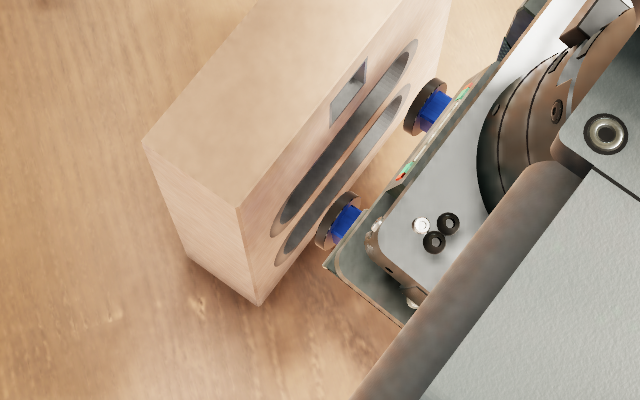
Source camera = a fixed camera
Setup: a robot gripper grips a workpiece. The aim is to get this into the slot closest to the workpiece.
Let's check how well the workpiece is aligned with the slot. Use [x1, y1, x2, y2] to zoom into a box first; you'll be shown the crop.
[200, 0, 540, 340]
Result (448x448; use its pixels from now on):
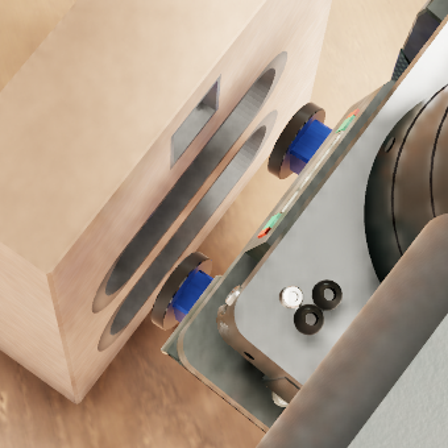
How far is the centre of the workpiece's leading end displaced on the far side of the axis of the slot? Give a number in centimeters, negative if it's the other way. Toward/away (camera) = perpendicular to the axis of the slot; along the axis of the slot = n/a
0.05
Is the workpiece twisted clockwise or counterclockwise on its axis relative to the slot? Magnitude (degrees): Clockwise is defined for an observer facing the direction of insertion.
1° counterclockwise
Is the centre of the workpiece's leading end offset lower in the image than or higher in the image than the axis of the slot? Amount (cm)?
0.04 cm lower
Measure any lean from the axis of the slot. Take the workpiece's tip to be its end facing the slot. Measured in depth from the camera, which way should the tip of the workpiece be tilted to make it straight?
Toward the camera
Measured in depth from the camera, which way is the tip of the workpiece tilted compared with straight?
Away from the camera
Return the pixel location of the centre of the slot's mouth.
(192, 180)
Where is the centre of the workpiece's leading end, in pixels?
(233, 210)
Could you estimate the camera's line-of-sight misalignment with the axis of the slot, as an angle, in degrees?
78
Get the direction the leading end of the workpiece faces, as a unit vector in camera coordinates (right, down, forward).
[-0.80, -0.53, 0.28]
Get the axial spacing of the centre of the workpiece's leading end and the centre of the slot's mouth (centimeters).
1.37
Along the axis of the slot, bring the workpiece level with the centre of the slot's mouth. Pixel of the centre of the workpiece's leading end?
(191, 182)
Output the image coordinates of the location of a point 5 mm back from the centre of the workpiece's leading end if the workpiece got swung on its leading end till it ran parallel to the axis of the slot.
(249, 221)
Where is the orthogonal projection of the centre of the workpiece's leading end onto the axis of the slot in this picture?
(234, 209)
